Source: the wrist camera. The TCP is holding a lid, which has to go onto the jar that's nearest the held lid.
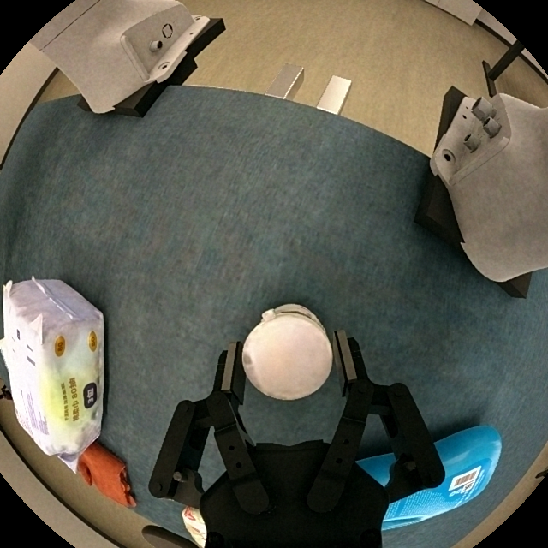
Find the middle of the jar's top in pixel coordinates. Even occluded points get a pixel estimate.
(289,345)
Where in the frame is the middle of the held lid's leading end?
(288,353)
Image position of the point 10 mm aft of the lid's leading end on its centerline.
(287,358)
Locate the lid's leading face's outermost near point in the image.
(290,312)
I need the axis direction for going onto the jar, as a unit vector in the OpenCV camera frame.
[0.08, 0.01, 1.00]
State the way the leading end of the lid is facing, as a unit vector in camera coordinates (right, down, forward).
[0.11, 0.04, 0.99]
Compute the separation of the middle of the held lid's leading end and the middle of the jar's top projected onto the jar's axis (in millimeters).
9.4
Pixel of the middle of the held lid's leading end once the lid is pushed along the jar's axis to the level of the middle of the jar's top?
(288,349)
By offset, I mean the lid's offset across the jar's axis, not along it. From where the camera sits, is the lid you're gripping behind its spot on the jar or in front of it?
Behind
